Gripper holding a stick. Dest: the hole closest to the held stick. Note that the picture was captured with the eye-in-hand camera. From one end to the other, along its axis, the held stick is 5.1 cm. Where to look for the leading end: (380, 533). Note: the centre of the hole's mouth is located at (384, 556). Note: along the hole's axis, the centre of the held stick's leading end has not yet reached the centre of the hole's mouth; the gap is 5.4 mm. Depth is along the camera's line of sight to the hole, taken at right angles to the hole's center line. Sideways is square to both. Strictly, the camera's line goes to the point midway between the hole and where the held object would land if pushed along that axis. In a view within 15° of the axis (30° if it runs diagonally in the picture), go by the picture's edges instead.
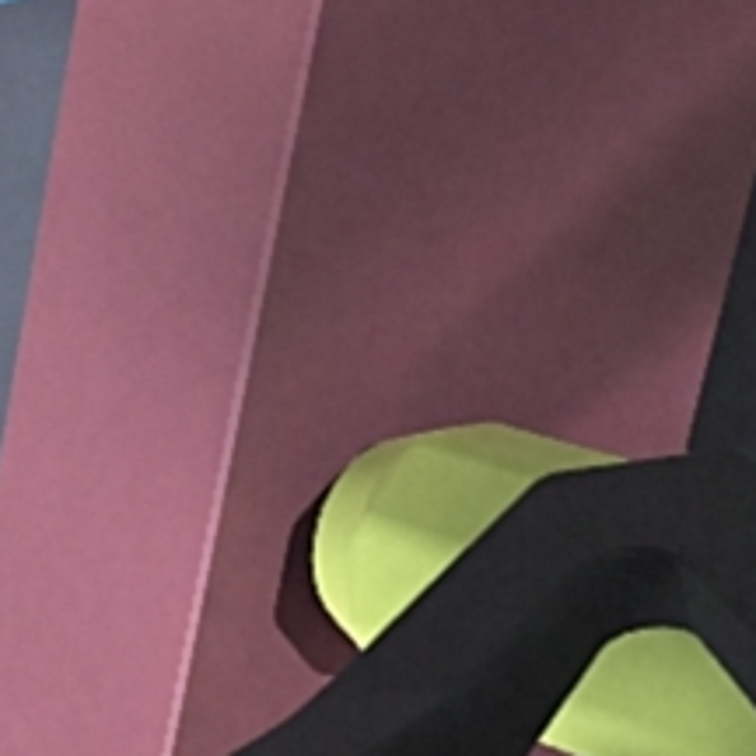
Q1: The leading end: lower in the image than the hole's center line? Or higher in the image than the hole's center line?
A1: Higher
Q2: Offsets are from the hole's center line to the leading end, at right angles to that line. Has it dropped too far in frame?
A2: No
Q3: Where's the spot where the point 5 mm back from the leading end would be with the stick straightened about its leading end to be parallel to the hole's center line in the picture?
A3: (423, 565)
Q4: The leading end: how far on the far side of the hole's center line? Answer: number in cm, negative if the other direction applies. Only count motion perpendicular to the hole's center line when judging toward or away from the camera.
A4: -0.78
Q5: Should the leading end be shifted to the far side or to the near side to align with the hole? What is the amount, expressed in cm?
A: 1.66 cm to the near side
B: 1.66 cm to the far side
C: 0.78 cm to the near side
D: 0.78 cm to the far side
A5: D
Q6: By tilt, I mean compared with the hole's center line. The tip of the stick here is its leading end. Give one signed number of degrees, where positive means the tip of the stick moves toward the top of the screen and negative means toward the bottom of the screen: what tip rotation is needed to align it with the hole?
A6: 14
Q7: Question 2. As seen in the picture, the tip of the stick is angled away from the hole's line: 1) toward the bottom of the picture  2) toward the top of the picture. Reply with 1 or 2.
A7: 1
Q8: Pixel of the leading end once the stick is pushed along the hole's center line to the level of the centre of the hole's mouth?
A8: (335, 500)
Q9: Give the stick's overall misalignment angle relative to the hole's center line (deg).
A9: 14
